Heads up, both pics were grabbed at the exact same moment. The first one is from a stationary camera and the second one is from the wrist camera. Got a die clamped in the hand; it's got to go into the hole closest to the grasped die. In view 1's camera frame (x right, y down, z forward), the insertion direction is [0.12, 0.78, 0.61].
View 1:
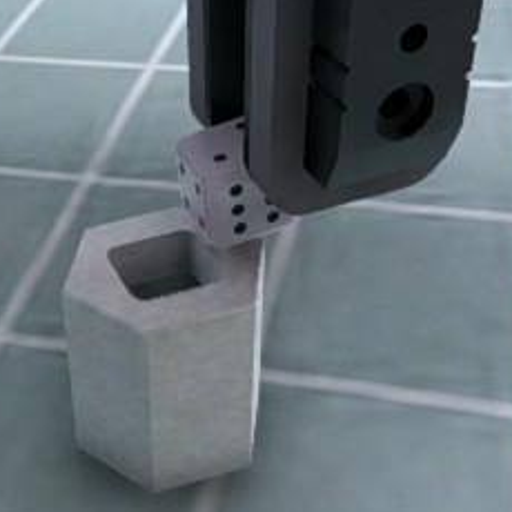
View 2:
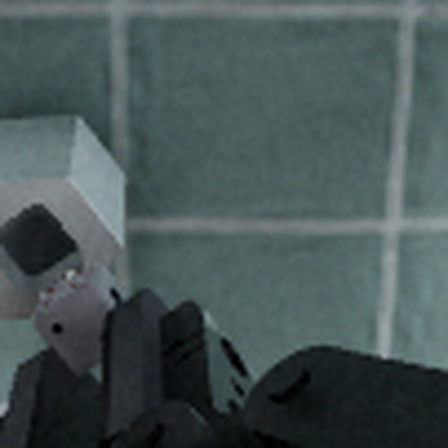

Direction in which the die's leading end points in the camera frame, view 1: [0.22, 0.75, 0.62]
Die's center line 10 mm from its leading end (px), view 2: (82, 330)
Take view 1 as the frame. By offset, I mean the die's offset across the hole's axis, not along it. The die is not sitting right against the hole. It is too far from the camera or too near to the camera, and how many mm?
Too far from the camera, by 6.6 mm.
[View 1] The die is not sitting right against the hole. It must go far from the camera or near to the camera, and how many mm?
Near to the camera, by 6.6 mm.
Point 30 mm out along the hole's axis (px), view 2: (14, 352)
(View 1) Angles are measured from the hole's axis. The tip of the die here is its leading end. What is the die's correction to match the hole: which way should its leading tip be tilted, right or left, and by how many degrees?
Left, 5.8 degrees
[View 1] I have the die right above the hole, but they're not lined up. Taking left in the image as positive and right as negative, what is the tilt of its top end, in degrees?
5.8°
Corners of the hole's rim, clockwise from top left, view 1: (102, 249), (191, 227), (230, 278), (135, 303)
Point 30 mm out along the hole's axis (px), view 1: (158, 35)
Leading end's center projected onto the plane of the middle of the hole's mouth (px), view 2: (90, 296)
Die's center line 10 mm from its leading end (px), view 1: (232, 151)
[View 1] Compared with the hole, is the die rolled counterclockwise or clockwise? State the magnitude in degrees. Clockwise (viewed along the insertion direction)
0.8° clockwise
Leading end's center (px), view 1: (239, 218)
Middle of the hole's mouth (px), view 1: (164, 263)
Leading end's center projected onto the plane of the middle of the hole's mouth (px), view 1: (238, 232)
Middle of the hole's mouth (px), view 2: (33, 251)
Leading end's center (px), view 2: (89, 303)
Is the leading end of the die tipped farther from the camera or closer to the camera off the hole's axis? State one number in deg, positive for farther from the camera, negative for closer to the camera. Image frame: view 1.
2.6
